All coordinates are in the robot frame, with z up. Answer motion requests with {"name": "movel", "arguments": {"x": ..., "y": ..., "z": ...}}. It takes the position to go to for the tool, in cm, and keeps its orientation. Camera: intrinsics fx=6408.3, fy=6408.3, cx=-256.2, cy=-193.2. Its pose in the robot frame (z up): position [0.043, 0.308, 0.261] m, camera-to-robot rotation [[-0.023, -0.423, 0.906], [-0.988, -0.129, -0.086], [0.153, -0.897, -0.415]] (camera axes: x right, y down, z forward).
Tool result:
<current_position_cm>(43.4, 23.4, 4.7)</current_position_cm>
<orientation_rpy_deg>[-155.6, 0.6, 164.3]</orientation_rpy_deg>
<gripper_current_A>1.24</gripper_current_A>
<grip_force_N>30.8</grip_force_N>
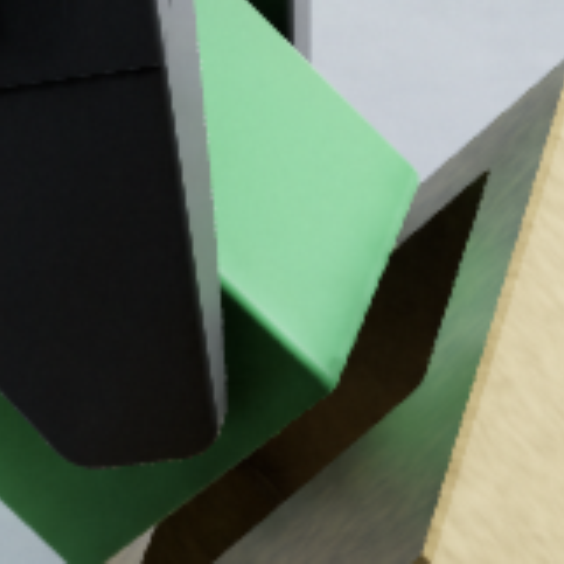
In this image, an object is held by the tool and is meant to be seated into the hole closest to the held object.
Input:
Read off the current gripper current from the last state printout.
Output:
1.24 A
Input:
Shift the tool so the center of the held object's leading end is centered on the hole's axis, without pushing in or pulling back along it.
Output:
{"name": "movel", "arguments": {"x": 43.2, "y": 23.3, "z": 4.9}}
